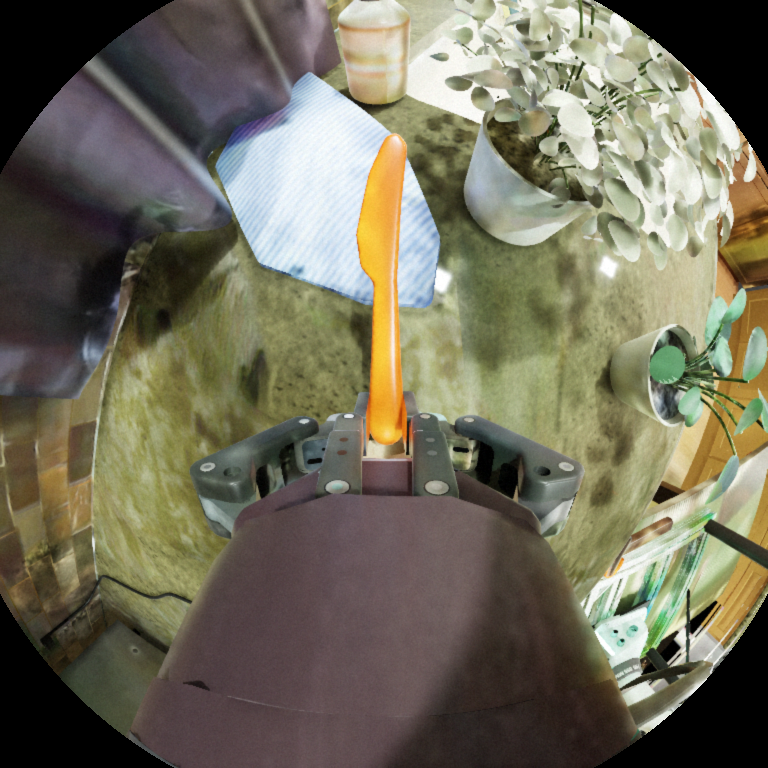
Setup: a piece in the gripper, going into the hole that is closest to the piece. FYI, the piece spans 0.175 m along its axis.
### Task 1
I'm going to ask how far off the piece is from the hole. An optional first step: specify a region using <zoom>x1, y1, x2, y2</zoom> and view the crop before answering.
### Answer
<zoom>280, 340, 480, 540</zoom>
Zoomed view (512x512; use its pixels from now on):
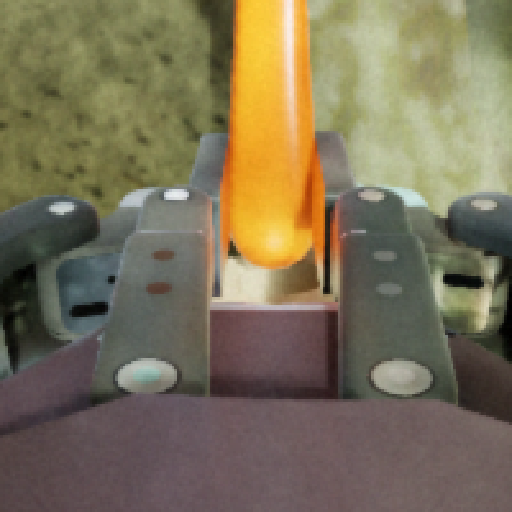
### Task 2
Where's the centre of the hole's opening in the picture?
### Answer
(281, 279)
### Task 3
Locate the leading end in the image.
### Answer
(274, 266)
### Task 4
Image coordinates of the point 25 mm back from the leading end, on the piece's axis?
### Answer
(270, 174)
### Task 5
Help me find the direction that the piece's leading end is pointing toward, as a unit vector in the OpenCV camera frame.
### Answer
[0.03, 0.92, 0.40]
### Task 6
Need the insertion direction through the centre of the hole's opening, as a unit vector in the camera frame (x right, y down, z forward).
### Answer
[0.12, 0.92, 0.36]
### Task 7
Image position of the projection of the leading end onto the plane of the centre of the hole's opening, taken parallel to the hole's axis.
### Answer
(275, 272)
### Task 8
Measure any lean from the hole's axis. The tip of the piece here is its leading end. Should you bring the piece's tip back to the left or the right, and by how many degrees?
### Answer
The right, 5°
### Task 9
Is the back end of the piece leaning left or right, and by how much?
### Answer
Right, 5°
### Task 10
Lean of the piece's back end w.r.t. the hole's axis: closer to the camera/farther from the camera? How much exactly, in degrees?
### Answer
2° closer
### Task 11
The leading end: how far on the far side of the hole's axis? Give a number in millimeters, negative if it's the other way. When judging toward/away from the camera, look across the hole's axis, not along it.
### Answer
+3.2
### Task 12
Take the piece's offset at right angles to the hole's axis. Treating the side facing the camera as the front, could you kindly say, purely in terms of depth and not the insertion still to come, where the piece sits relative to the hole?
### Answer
Behind it
